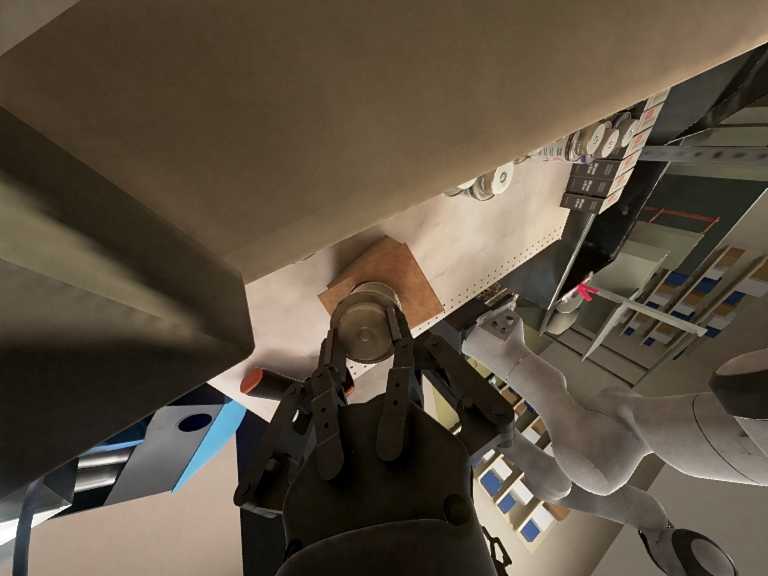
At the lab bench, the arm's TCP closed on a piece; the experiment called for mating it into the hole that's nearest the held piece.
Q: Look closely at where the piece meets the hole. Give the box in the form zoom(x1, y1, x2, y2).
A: zoom(300, 240, 430, 370)
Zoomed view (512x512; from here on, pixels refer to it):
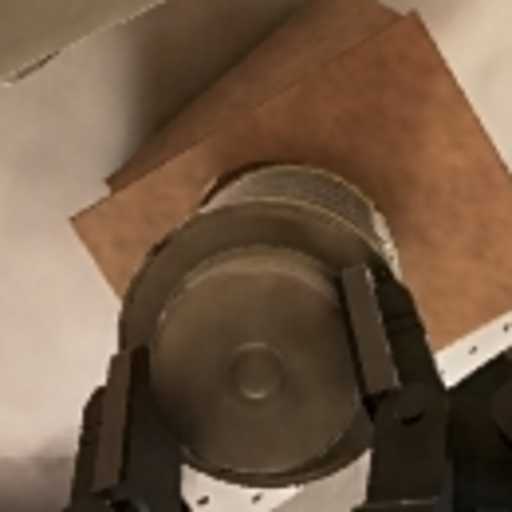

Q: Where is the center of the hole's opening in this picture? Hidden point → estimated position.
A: (278, 270)

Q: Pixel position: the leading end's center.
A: (292, 269)

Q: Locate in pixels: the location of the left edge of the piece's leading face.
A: (186, 268)

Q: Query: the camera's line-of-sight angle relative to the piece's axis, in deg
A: 13

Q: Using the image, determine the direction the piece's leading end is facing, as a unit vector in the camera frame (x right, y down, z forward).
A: [0.04, -0.13, 0.99]

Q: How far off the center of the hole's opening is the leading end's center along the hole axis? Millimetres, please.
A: Can't tell exactly when looking along the axis: about 0 to 27 mm. A side view would help.

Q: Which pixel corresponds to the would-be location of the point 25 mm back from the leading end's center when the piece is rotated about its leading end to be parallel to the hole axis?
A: (285, 289)

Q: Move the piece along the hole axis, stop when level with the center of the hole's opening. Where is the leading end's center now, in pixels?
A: (294, 265)
